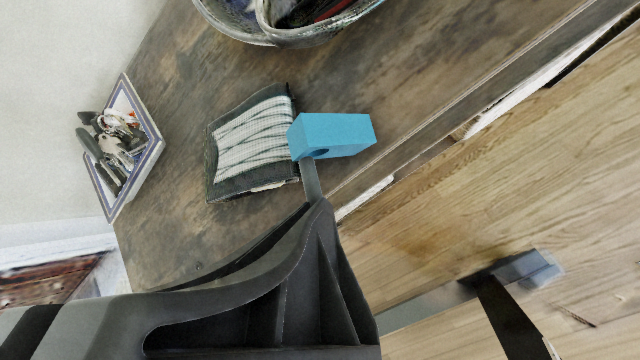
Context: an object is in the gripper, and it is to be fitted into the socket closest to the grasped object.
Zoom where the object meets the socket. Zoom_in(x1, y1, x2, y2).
zoom_in(240, 120, 340, 220)
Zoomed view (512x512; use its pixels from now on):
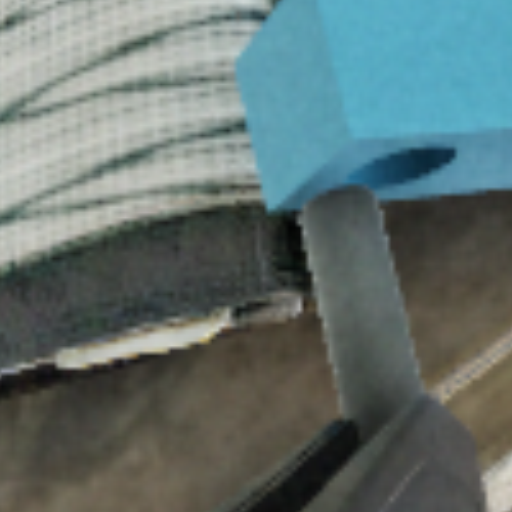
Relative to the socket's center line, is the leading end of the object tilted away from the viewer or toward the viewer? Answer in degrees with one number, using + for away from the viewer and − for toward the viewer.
0
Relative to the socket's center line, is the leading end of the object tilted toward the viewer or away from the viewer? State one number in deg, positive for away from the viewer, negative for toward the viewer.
0
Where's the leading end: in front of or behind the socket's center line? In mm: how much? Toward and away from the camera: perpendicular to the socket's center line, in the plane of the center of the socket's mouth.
Hard to tell from this view: probably between 1.0 mm in front and 10.0 mm behind. A closer look or another angle would help.
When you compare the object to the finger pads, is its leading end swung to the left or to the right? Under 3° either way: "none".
none
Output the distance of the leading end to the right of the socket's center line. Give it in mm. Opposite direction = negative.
-9.1
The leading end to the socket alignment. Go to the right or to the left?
Right
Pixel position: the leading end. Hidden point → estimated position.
[335, 194]
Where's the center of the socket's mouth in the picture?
[400, 168]
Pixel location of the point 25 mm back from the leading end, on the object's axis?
[377, 376]
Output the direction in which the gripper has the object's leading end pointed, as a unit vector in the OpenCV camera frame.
[-0.23, -0.96, 0.14]
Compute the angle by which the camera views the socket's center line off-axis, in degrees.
75°
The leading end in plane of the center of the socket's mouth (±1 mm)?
Yes
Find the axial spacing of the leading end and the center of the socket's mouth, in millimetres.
0.4 mm
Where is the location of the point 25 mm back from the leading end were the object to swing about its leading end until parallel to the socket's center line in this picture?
[378, 376]
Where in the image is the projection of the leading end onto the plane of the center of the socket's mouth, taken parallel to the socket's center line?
[334, 191]
